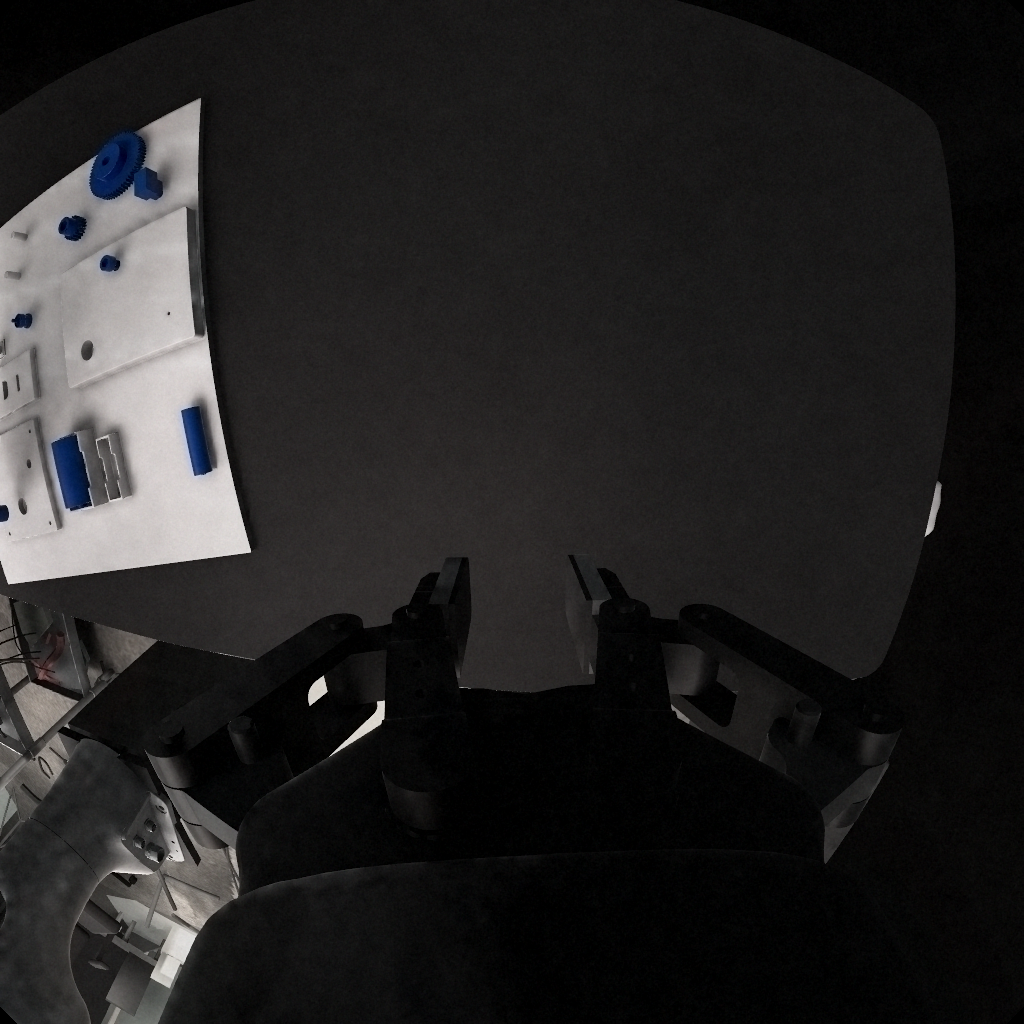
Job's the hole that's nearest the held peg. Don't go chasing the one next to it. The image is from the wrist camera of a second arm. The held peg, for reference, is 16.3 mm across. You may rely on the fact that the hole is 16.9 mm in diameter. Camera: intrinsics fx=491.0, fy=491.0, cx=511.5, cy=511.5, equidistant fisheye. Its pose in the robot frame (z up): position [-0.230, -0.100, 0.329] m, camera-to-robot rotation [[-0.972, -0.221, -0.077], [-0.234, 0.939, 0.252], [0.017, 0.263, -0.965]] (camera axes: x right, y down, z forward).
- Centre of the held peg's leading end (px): (5, 513)
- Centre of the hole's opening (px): (22, 506)
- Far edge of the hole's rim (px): (18, 507)
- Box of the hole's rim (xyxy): [18, 497, 26, 514]
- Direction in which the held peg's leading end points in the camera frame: [-0.01, -0.11, 0.99]
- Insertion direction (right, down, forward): [-0.02, -0.26, 0.96]
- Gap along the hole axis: 17.7 mm
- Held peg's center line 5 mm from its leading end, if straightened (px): (2, 514)
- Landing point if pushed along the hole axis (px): (17, 508)
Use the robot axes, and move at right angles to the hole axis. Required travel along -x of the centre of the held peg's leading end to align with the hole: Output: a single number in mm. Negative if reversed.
10.4
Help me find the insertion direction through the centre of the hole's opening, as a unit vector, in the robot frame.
[0.00, 0.00, -1.00]
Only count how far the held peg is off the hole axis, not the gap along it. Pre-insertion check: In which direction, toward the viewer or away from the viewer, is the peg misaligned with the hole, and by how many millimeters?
Away from the viewer, 11.4 mm
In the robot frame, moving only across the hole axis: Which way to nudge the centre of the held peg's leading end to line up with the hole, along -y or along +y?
-y
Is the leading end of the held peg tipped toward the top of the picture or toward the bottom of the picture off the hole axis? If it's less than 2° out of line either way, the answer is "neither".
Down
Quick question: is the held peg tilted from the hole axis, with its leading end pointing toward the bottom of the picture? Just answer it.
Yes
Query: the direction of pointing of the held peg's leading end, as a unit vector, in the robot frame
[-0.05, 0.15, -0.99]
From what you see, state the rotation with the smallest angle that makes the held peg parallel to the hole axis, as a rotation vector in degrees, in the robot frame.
[-9, -3, 0]
